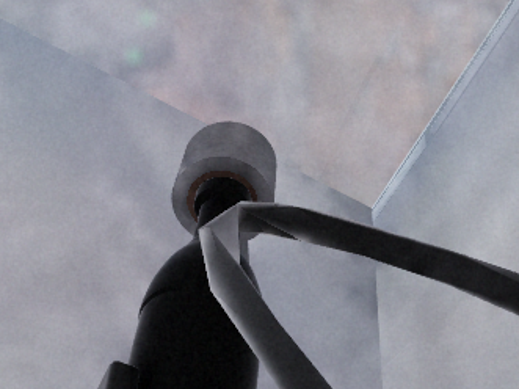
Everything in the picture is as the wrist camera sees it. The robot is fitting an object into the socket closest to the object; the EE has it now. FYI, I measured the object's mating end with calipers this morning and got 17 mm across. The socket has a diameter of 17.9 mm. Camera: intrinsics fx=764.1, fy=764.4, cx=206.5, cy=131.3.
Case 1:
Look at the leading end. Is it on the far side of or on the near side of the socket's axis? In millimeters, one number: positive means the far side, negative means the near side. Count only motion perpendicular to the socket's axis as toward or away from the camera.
-4.5
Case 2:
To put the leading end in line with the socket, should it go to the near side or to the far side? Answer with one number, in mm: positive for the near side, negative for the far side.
-4.5
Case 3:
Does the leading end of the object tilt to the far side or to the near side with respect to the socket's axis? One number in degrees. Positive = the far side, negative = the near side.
-12.7
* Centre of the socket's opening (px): (222, 202)
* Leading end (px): (224, 196)
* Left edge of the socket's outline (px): (193, 196)
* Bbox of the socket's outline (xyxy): [193, 176, 250, 227]
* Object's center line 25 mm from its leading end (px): (213, 255)
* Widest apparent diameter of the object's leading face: 56 px
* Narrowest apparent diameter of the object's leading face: 42 px
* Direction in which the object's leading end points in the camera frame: [0.14, -0.59, 0.80]
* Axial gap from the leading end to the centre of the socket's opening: 4.2 mm
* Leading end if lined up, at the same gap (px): (220, 208)
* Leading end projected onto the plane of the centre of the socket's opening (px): (225, 189)
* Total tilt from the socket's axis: 12.7°
